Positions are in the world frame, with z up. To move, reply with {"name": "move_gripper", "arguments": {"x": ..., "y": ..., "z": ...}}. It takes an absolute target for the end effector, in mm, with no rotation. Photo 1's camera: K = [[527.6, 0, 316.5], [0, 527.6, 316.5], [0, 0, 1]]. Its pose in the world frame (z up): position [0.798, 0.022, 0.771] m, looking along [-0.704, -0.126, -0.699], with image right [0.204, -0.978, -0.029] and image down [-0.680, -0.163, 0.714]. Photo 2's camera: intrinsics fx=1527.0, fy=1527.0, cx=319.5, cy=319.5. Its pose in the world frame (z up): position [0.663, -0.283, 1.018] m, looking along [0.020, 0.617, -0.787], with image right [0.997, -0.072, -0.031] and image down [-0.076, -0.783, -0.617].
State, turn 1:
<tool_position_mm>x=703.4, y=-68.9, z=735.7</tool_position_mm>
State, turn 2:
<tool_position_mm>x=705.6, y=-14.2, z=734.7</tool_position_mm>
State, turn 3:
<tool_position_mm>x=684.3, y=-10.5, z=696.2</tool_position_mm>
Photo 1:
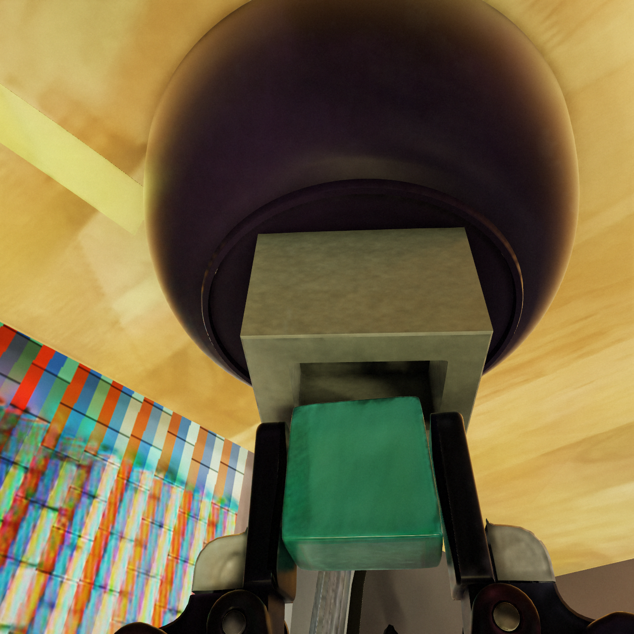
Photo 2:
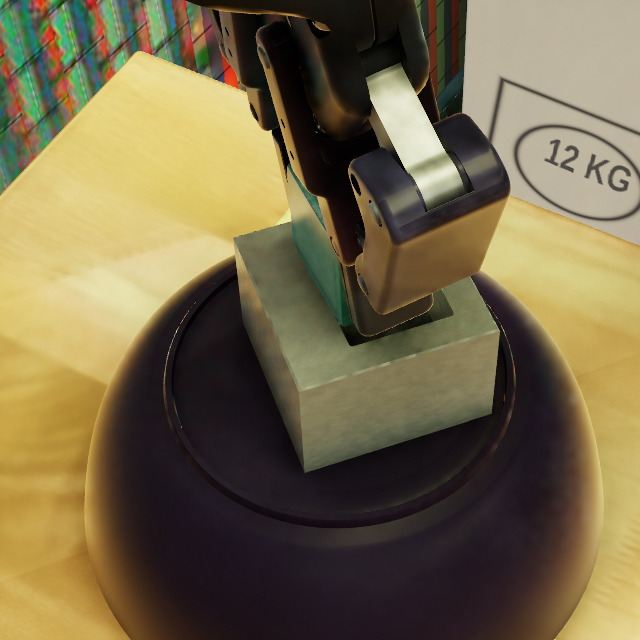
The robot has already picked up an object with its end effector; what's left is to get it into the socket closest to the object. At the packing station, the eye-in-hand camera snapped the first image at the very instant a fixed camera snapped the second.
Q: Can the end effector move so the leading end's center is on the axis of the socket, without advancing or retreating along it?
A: {"name": "move_gripper", "arguments": {"x": 689.7, "y": -11.0, "z": 696.2}}
